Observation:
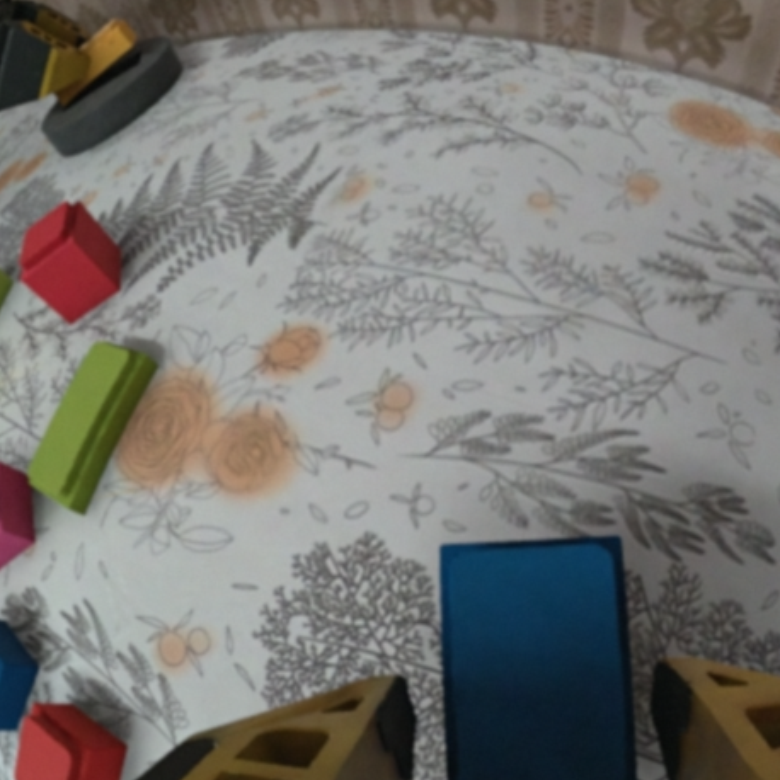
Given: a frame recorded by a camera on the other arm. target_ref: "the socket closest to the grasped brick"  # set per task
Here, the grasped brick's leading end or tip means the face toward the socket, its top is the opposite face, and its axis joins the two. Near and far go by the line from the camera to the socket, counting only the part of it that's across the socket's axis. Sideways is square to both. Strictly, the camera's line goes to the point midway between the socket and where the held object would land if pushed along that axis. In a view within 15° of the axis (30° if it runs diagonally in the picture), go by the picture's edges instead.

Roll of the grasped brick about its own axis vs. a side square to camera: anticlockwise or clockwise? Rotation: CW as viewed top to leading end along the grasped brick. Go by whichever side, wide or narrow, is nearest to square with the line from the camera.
clockwise
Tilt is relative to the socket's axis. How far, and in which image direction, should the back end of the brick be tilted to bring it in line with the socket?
9° to the right
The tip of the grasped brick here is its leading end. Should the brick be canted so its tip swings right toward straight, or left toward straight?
Left
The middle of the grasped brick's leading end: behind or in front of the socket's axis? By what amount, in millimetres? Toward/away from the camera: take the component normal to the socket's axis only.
Hard to tell from this view: somewhere between 9 mm in front and 14 mm behind. I'd look again from closer, or from another side.
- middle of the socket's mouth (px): (102, 80)
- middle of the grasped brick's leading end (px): (100, 69)
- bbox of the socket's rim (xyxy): [62, 49, 142, 113]
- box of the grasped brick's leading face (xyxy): [64, 36, 137, 106]
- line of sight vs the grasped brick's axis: 83°
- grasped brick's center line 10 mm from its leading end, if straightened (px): (94, 59)
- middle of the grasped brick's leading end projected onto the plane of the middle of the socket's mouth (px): (104, 76)
